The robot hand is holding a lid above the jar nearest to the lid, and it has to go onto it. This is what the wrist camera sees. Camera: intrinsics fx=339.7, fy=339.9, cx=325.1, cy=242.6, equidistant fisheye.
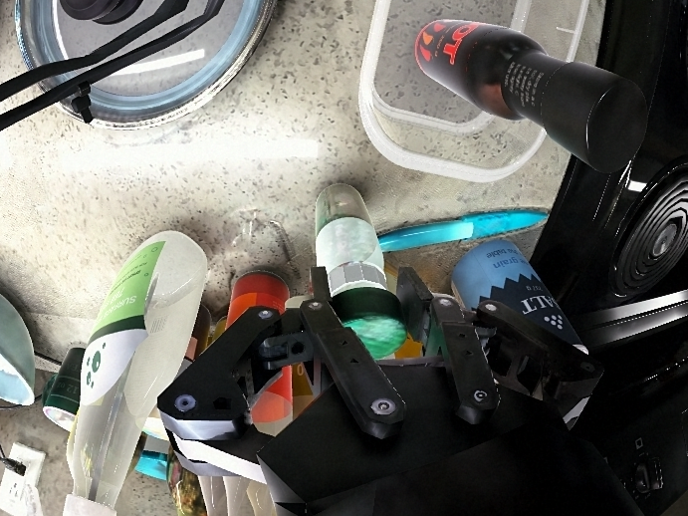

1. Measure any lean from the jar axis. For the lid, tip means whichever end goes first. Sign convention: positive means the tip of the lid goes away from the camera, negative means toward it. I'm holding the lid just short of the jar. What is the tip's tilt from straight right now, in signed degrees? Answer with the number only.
-4

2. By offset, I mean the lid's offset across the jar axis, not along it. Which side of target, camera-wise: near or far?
Near.

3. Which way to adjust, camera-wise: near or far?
Far.

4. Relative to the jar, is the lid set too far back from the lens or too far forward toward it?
Too far forward toward the lens, 7.8 mm.
